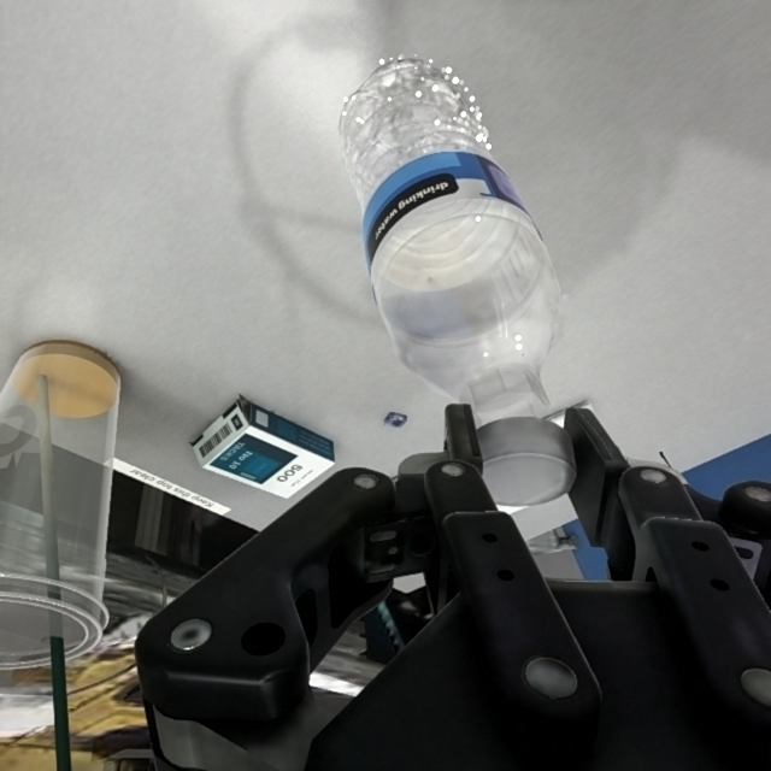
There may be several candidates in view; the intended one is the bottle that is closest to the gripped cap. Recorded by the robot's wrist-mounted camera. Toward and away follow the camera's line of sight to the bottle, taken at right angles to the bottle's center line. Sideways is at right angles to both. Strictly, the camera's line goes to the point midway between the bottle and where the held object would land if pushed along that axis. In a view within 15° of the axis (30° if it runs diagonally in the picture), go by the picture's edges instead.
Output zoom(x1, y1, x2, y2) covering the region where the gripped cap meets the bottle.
zoom(400, 360, 570, 530)
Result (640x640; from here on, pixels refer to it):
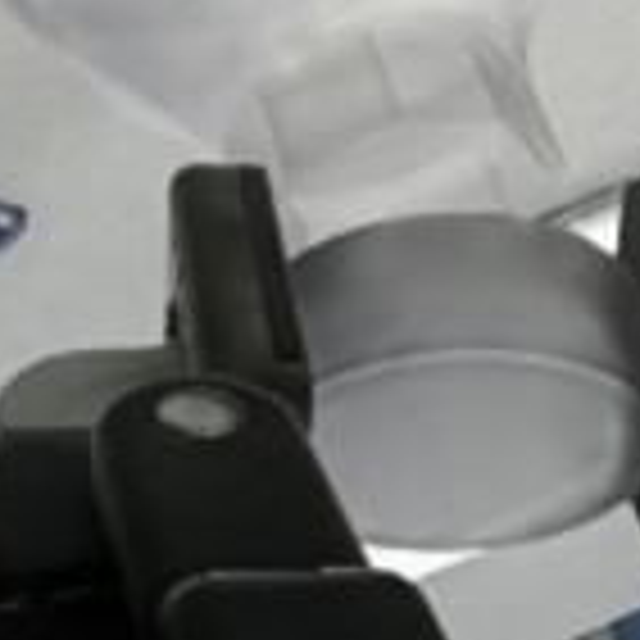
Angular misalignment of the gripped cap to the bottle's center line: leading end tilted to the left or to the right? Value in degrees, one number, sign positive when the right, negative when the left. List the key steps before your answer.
Leading end at (440, 320)
10 mm back along its center line: (453, 438)
If it were straight, that would be at (480, 433)
The difference has a component of 27.3 px to the left
At about 14.15 px/mm, that's 27.3 / 14.15 = 1.9 mm
Its rear end leans asin(1.9 / 10) = 11° that way, so its leading end points to the right
Answer: 11
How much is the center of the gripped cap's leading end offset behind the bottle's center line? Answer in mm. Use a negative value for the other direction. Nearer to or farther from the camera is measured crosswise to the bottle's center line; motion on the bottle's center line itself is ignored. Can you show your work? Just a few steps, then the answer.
Leading end at (440, 320), bottle at (409, 209)
Gap along the axis ≈ 8.3 mm
Pushed straight on, it lands at (409, 234)
Its miss has a component of 23.5 px away from the viewer
Scale that way ≈ 7.59 px/mm
Offset = 23.5 / 7.59 = 3.1 mm
Answer: 3.1
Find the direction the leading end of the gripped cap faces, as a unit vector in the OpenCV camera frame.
[0.05, -0.78, 0.62]
